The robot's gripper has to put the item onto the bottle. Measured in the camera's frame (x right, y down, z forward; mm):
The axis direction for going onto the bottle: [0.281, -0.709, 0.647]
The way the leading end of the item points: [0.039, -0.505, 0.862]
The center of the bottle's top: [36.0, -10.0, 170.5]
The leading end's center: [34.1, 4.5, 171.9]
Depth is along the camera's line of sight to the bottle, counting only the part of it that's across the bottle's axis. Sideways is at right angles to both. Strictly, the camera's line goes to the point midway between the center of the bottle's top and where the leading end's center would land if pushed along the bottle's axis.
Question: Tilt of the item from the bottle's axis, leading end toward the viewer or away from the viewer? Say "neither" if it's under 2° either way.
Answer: away
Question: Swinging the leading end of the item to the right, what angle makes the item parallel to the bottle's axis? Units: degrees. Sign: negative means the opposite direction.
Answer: 13
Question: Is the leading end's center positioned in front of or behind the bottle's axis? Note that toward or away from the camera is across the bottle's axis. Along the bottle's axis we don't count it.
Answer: behind
